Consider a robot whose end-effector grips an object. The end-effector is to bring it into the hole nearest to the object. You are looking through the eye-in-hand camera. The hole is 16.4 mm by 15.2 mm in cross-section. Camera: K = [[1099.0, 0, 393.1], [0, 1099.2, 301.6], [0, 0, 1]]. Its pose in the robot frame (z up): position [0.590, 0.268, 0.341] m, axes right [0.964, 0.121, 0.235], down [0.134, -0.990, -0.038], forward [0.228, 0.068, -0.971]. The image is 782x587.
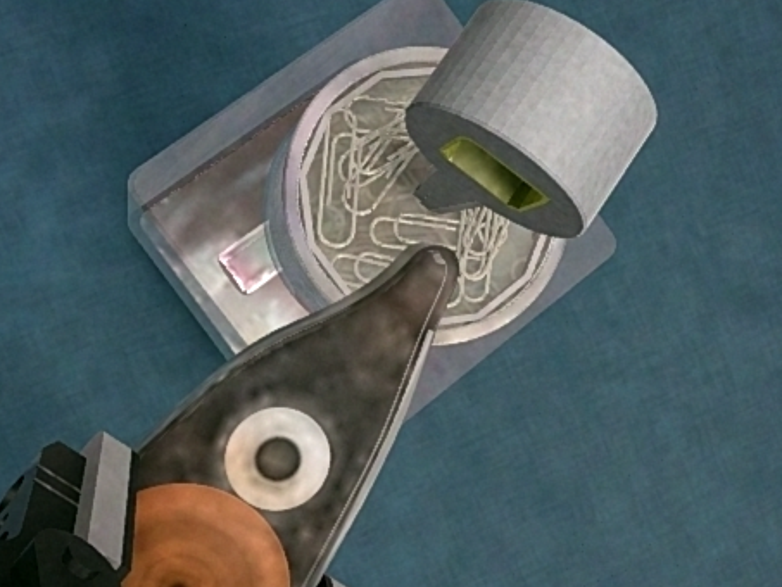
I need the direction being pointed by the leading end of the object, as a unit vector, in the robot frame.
[0.50, 0.85, 0.14]
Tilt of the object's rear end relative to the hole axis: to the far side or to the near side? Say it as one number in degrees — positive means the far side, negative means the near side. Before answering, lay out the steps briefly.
If it were straight, the object would be seen about 76° from end-on
It's seen about 84° from end-on
Its rear end leans 84 - 76 = 8° to the far side, so its leading end points to the near side
Answer: 8
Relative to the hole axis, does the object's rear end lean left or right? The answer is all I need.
left
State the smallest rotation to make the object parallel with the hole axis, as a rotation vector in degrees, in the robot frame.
[-7, 4, 2]
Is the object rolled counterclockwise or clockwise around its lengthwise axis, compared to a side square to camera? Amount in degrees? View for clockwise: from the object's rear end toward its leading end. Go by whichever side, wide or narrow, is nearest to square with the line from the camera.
clockwise, 13°
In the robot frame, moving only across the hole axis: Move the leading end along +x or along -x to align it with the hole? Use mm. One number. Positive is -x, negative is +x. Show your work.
Move right ≈ -0.4 mm, along [0.87, -0.46, 0.18]
Move to the far side ≈ -2.2 mm, along [0.16, -0.09, -0.98]
x: -0.4 × 0.87 + -2.2 × 0.16 = -0.7 mm
Answer: 0.7
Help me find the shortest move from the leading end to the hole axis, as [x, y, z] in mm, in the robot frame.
[-0.7, 0.4, 2.0]
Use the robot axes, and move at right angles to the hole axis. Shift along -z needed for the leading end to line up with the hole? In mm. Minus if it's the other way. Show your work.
Move right ≈ -0.4 mm, along [0.87, -0.46, 0.18]
Move to the far side ≈ -2.2 mm, along [0.16, -0.09, -0.98]
z: -0.4 × 0.18 + -2.2 × -0.98 = 2.1 mm
Answer: -2.1
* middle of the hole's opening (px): (492, 175)
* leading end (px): (445, 247)
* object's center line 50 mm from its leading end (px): (256, 486)
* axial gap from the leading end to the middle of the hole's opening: 14.1 mm
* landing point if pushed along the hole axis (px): (491, 179)
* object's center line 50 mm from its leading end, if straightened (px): (270, 502)
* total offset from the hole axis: 2.2 mm
